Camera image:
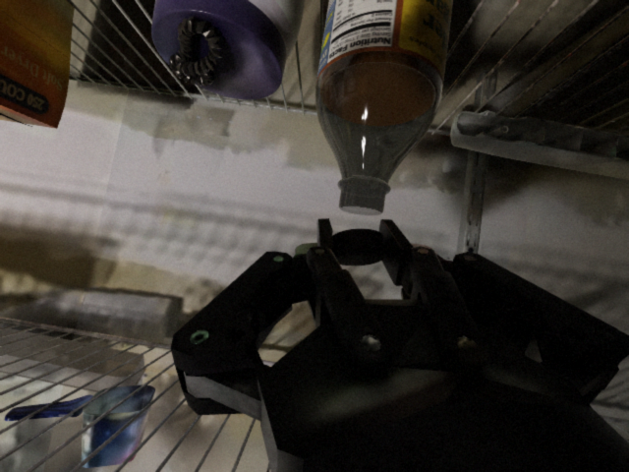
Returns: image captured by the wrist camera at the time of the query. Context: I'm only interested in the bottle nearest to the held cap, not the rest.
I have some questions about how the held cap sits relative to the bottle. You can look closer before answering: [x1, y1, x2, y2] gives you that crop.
[300, 180, 400, 280]
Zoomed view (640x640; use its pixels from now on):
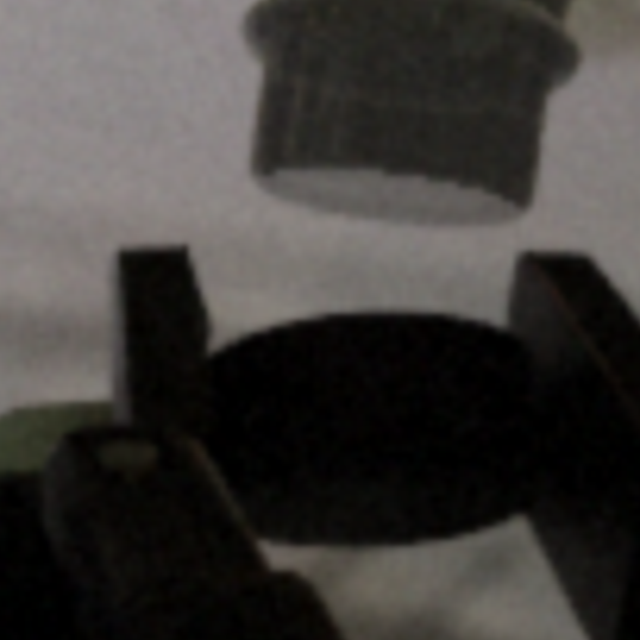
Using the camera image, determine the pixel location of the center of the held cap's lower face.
[362, 372]
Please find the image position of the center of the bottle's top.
[385, 201]
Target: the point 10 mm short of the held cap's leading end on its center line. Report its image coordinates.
[369, 478]
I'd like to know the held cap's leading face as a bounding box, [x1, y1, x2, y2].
[195, 309, 532, 426]
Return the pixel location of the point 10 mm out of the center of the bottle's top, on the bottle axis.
[368, 314]
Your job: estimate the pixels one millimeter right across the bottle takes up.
11.6
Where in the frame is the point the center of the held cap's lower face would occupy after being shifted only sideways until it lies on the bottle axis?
[360, 364]
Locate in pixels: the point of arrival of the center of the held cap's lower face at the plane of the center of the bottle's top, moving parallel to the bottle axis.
[386, 216]
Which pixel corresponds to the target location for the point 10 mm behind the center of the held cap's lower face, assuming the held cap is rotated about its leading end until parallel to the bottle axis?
[345, 482]
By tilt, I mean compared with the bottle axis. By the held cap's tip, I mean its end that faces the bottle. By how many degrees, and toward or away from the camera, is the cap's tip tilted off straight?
15 degrees, away from the camera.
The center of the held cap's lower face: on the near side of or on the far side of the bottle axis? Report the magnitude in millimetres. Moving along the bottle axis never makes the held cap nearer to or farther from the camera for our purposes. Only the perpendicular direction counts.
Hard to tell from this view: probably between 1.0 mm to the far side and 14.0 mm to the far side. A closer look or another angle would help.
